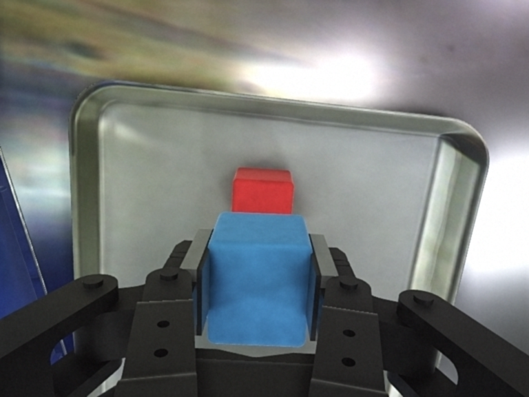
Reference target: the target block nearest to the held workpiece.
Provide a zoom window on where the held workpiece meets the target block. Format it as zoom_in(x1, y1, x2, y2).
zoom_in(190, 110, 390, 310)
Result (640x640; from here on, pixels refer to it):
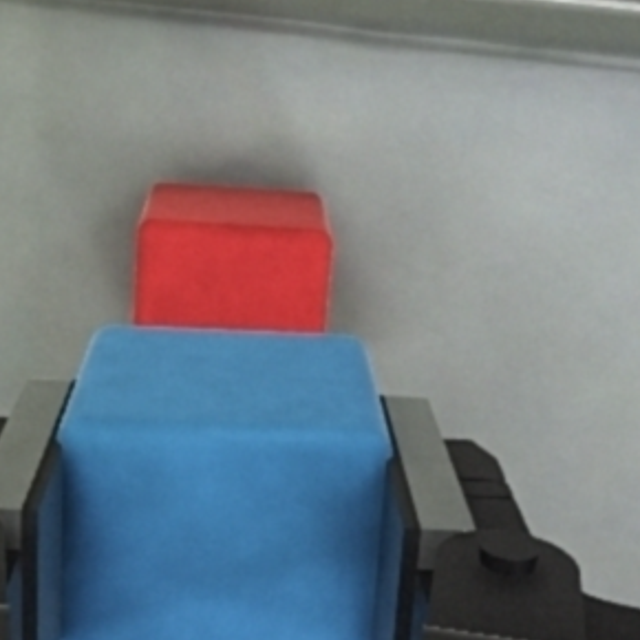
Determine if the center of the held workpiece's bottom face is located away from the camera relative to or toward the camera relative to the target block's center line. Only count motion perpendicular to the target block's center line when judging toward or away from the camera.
Toward
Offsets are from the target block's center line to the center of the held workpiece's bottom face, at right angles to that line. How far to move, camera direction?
7.3 mm away from the camera.
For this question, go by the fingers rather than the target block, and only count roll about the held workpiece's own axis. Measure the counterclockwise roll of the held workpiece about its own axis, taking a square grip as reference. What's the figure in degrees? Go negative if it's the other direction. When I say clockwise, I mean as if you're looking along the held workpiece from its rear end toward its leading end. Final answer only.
0
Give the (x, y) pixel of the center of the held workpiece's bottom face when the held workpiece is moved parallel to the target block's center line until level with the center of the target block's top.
[230, 294]
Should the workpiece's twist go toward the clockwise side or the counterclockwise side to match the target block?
clockwise
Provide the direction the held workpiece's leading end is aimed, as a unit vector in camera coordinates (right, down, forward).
[0.01, -0.28, 0.96]
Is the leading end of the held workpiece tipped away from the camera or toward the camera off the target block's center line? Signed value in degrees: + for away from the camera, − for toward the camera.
0
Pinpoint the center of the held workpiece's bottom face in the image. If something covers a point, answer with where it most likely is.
[224, 465]
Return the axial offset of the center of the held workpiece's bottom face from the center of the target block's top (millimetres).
75.4 mm
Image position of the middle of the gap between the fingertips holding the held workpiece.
[224, 485]
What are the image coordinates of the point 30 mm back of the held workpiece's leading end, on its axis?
[219, 579]
